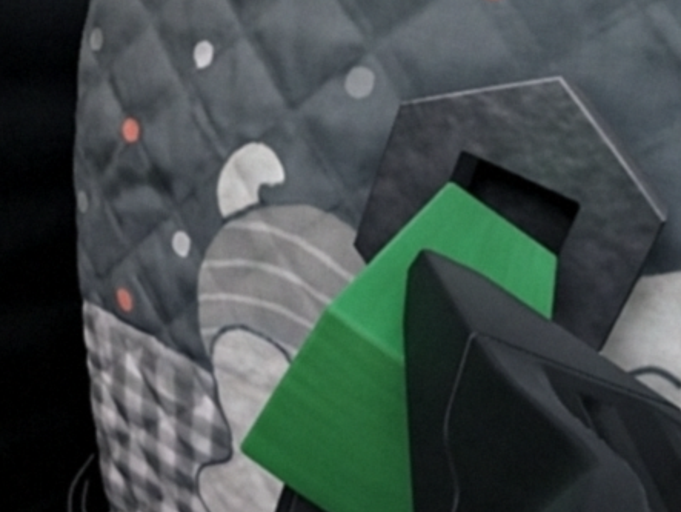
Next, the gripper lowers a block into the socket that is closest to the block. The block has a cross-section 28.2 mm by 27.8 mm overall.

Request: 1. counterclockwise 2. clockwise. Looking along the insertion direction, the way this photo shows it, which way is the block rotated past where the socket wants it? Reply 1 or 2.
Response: 2
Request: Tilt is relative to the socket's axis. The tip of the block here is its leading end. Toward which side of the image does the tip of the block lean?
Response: Left
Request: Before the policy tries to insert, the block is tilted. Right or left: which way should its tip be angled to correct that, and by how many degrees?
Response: Right, 9.6 degrees
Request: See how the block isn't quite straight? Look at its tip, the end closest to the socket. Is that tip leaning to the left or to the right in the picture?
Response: Left
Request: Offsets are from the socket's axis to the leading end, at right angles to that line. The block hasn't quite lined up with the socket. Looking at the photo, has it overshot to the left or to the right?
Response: It has overshot to the left.
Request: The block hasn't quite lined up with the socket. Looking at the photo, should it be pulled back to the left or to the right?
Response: It should be pulled back to the right.
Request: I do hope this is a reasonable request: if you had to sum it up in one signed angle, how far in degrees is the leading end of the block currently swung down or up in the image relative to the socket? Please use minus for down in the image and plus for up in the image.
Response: +4.7°
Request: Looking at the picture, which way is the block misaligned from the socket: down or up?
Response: Down
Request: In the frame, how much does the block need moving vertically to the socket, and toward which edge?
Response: 6.1 mm, toward the top edge
